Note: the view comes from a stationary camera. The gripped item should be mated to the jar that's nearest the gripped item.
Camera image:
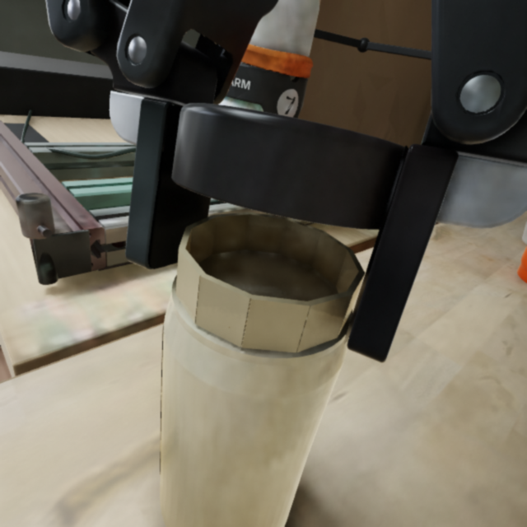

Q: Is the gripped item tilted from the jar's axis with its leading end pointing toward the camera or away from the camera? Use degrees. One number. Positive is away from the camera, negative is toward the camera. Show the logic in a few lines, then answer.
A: If it were straight, the gripped item would be seen about 71° from end-on
It's seen about 84° from end-on
Its top leans 84 - 71 = 13° away from the camera, so its leading end points toward the camera
Answer: -13
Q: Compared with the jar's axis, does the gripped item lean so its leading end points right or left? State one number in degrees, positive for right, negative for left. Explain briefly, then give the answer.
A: Leading end at x=283, y=201
10 mm back along its center line: x=293, y=155
If it were straight, that would be at x=292, y=156
The difference has a component of 0.8 px right
At about 4.72 px/mm, that's 0.8 / 4.72 = 0.2 mm
Its top leans asin(0.2 / 10) = 1° that way, so its leading end points left
Answer: -1
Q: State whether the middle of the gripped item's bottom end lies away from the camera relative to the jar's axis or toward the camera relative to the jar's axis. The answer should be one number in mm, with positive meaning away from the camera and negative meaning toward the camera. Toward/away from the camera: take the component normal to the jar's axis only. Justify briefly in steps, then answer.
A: Leading end at x=283, y=201, jar at x=272, y=249
Gap along the axis ≈ 11.2 mm
Pushed straight on, it lands at x=273, y=245
Its miss has a component of 3.9 px away from the camera
Scale that way ≈ 1.88 px/mm
Offset = 3.9 / 1.88 = 2.1 mm
Answer: 2.1
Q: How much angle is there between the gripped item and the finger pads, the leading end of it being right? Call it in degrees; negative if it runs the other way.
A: 0
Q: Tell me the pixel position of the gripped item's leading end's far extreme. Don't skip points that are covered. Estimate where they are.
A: x=284, y=192
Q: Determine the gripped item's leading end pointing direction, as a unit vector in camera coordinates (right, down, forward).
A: [-0.21, 0.94, 0.28]
